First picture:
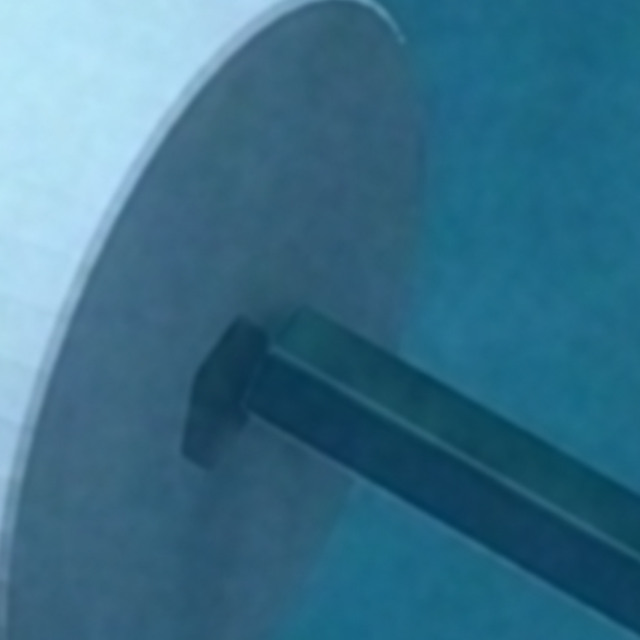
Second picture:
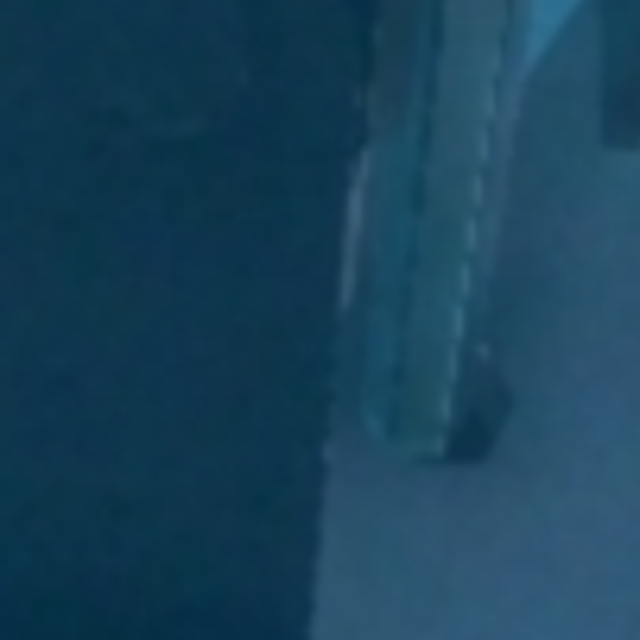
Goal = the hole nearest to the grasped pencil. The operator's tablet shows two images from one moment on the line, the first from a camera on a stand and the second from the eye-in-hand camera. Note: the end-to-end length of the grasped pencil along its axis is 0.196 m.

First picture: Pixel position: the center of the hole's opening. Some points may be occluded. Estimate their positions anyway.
[224, 393]
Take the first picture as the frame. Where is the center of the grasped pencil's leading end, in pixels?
[274, 358]
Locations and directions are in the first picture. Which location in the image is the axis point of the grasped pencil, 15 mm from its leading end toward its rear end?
[482, 477]
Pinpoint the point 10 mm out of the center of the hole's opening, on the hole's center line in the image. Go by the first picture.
[365, 445]
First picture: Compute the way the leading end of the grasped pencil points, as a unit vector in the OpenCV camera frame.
[-0.85, -0.48, 0.21]
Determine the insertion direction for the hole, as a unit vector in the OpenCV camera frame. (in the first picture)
[-0.86, -0.31, 0.40]
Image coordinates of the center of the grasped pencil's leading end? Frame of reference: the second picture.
[415, 412]
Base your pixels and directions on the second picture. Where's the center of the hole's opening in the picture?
[447, 400]
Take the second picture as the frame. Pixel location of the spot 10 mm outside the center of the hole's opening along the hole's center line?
[456, 366]
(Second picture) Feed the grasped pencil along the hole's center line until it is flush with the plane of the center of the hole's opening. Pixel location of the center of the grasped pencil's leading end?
[413, 419]
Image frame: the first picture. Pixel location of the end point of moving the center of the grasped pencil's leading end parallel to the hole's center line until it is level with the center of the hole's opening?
[244, 347]
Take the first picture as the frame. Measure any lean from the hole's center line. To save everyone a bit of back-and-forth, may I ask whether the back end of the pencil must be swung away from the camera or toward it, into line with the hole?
Toward
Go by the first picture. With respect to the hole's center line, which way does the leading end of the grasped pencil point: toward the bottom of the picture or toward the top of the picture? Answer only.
up
